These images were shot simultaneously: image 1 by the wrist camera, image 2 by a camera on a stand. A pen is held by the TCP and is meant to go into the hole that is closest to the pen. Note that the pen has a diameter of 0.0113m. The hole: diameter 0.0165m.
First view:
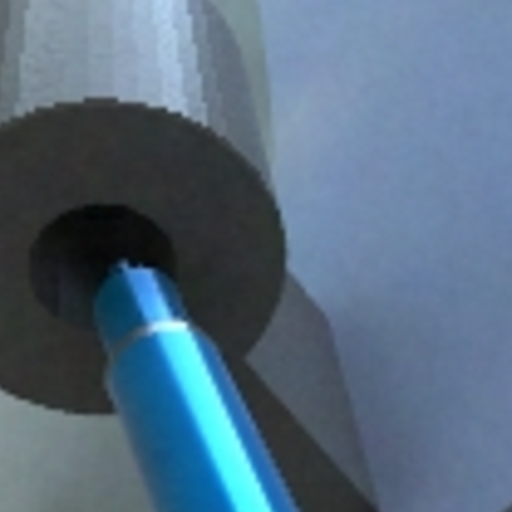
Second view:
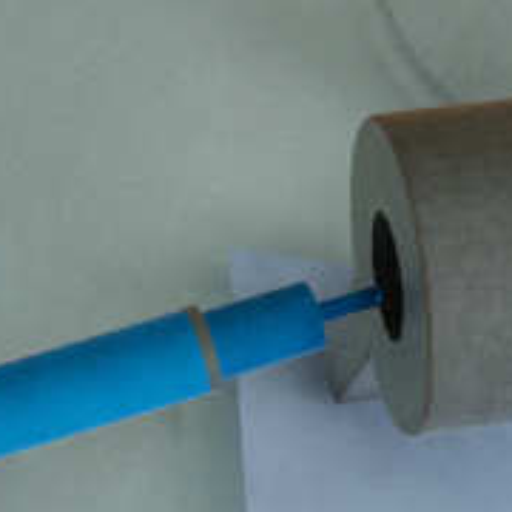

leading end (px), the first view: x=120, y=267
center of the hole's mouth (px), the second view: x=387, y=276
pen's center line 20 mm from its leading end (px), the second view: x=232, y=339
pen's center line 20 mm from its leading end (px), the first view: x=156, y=355
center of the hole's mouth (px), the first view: x=102, y=269
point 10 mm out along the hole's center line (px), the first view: x=104, y=317

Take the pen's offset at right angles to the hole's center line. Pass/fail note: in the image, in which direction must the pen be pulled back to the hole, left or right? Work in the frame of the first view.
Left

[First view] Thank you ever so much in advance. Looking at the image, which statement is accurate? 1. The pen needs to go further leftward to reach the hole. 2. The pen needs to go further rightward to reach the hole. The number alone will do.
1

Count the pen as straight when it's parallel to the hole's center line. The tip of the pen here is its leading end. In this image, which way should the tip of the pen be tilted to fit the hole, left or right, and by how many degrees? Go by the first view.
Right, 9 degrees

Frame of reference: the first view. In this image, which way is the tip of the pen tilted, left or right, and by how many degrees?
Left, 9 degrees

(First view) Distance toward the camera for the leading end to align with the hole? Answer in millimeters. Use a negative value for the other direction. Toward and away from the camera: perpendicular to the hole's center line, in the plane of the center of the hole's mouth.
-0.7
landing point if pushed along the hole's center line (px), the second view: x=389, y=292
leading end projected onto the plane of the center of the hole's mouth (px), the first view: x=120, y=263

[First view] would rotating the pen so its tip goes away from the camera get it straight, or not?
no

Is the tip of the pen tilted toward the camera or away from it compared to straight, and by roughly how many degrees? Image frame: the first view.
Away from the camera, 4°
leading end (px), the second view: x=382, y=293
